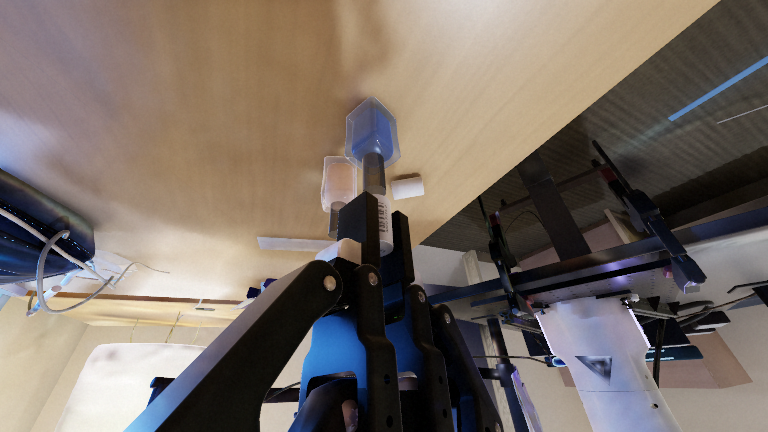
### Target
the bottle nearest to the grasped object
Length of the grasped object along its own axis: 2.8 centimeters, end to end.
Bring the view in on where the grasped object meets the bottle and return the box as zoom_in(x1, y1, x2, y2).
zoom_in(320, 140, 420, 240)
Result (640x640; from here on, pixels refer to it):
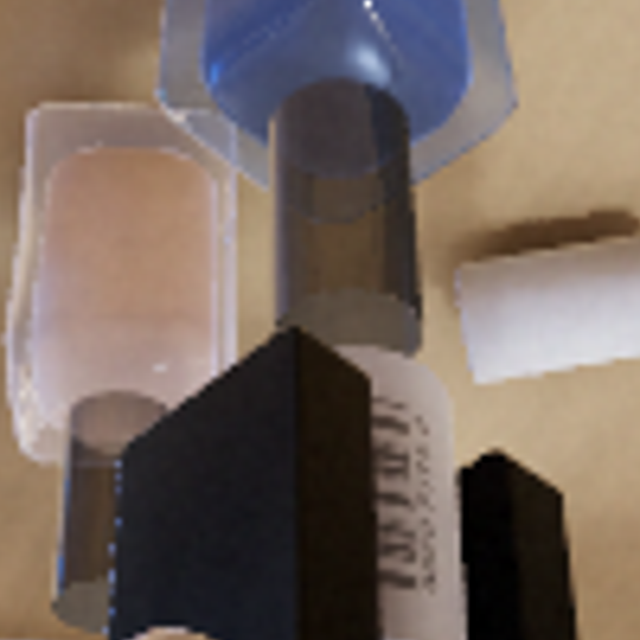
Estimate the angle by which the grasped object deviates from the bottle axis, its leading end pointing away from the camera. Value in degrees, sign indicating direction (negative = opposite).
4
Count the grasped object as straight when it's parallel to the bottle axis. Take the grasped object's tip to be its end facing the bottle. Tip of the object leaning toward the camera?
No
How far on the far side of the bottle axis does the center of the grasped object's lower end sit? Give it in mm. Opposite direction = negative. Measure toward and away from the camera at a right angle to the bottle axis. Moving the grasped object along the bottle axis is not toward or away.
0.2
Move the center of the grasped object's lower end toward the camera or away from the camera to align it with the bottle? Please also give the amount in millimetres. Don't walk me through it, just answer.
Toward, 0.2 mm
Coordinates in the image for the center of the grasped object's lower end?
(349, 412)
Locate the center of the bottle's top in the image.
(348, 337)
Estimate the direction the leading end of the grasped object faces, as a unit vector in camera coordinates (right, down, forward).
[-0.05, -0.80, 0.59]
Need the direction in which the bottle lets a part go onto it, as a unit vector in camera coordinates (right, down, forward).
[-0.05, -0.84, 0.54]
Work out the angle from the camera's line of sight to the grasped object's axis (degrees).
51°
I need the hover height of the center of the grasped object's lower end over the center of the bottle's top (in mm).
7.8 mm
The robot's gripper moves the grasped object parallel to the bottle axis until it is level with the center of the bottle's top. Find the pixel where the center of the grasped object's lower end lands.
(346, 338)
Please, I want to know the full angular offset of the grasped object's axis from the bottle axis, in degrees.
4°
